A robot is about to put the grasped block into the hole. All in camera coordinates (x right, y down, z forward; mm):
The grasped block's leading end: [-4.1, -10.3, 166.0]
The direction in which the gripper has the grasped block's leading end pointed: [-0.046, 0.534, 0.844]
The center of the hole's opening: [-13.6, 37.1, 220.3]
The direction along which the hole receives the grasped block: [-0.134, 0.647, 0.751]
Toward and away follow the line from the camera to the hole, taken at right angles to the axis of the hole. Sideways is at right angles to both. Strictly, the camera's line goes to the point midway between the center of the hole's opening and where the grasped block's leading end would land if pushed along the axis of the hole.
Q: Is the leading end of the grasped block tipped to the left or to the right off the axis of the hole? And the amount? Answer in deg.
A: 4° right
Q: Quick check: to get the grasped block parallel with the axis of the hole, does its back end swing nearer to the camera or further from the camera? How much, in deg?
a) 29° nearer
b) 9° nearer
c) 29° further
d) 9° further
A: d
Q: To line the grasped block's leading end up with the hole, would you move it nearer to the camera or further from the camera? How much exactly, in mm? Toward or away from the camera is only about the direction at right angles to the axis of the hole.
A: 0.4 mm nearer
